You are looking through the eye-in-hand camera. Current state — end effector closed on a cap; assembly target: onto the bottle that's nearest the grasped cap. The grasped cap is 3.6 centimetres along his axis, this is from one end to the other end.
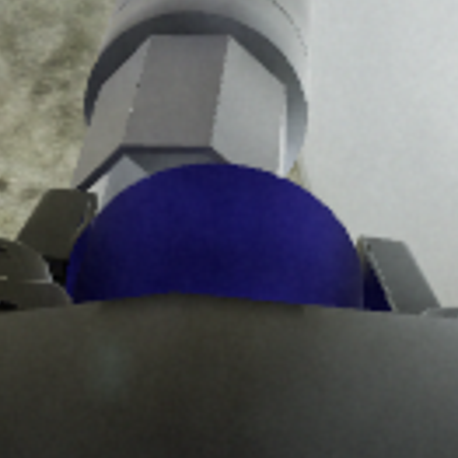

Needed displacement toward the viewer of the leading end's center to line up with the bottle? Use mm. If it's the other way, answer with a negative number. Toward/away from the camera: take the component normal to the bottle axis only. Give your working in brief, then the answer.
Leading end at [218, 288], bottle at [171, 237]
Gap along the axis ≈ 14.8 mm
Pushed straight on, it lands at [226, 223]
Its miss has a component of 22.5 px toward the viewer
Scale that way ≈ 6.11 px/mm
Offset = 22.5 / 6.11 = 3.7 mm
So: -3.7
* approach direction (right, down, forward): [0.09, -0.63, 0.77]
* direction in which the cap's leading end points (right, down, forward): [0.08, -0.63, 0.77]
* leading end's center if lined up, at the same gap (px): [159, 302]
